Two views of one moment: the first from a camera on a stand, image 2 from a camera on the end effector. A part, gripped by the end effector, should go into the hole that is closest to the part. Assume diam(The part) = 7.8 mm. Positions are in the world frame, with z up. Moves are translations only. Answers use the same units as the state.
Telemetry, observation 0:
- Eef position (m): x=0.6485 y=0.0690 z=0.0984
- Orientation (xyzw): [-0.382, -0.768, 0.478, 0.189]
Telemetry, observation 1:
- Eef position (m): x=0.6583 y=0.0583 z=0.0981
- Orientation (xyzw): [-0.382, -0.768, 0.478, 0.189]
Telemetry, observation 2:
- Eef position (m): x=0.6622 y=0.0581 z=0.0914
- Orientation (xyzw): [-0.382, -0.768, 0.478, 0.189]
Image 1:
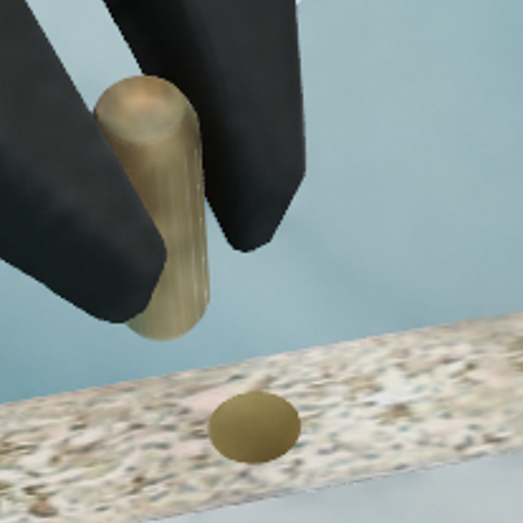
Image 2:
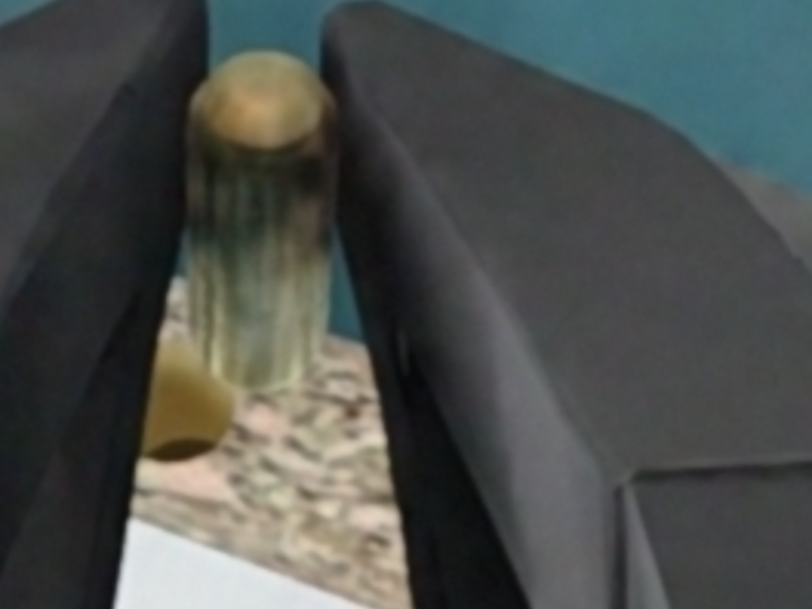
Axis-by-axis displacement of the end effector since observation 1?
x=0.0039 y=-0.0002 z=-0.0067
